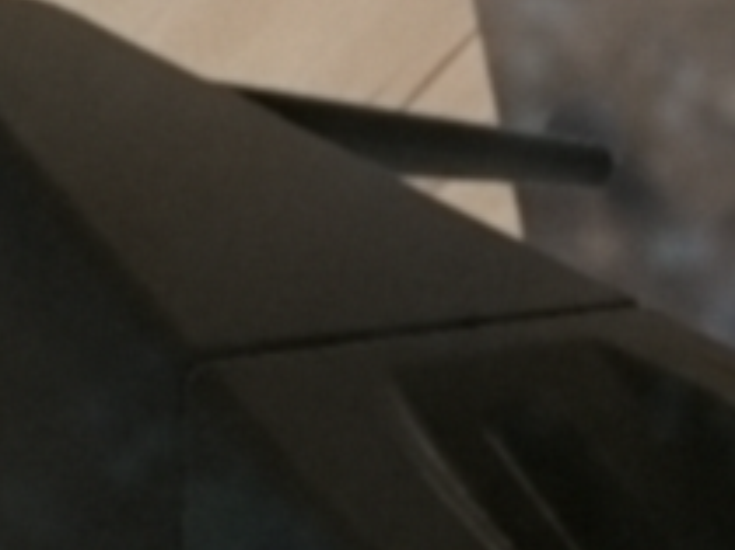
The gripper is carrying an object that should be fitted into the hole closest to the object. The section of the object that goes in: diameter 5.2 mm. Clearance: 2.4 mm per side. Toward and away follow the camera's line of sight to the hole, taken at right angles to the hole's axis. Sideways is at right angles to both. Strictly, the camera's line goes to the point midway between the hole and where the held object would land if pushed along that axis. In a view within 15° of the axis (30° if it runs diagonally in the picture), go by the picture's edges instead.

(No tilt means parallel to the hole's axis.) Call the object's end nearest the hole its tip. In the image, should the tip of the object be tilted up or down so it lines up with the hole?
down

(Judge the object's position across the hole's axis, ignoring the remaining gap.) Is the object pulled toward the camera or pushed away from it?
pulled

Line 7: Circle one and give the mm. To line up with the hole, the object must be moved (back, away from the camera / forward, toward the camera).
Back, away from the camera, 3.8 mm

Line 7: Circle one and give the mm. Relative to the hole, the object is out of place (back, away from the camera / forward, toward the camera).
Forward, toward the camera, 3.8 mm

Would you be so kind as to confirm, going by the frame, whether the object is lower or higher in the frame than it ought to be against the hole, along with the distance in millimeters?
Lower, 1.3 mm

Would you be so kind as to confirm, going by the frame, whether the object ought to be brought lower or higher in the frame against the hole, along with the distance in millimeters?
Higher, 1.3 mm

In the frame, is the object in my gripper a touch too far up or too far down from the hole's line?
down
